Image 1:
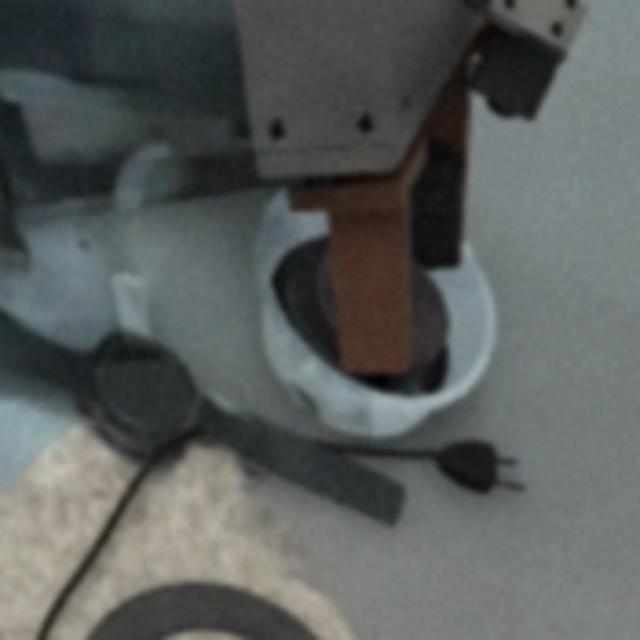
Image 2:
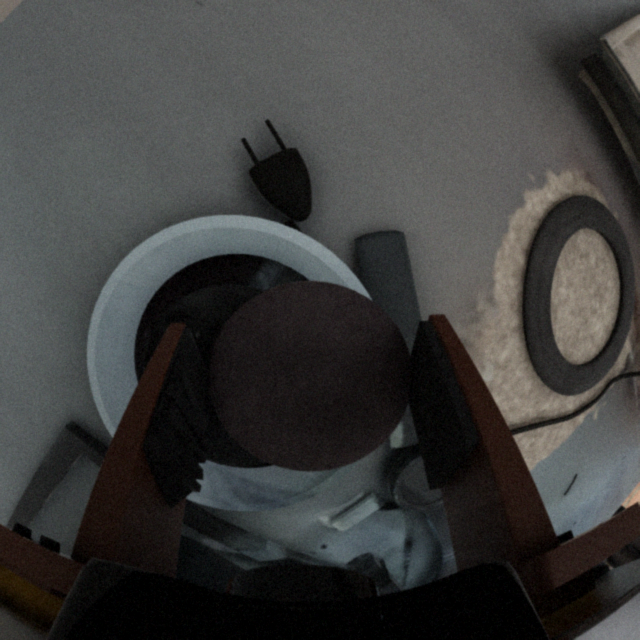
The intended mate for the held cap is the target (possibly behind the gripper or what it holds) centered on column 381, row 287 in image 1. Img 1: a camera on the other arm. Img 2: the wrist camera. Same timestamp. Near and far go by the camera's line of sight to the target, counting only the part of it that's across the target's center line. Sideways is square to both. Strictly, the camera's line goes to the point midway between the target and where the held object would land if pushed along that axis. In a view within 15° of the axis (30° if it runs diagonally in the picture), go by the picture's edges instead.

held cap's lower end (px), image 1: [381, 310]
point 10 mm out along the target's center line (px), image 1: [391, 263]
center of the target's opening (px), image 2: [226, 387]
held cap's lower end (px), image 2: [310, 382]
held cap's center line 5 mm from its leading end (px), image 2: [310, 389]
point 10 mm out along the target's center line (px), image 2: [220, 399]
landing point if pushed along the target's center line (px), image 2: [307, 368]
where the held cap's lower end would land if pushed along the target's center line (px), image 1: [368, 338]
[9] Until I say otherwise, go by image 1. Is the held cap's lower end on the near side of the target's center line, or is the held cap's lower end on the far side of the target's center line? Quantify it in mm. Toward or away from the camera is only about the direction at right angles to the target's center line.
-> 27.8 mm to the near side
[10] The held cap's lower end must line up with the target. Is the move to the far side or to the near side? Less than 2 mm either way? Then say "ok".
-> far side
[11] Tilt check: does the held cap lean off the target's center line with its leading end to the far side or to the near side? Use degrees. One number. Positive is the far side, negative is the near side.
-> -3.8
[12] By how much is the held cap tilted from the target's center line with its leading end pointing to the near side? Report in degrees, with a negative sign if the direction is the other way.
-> 3.8
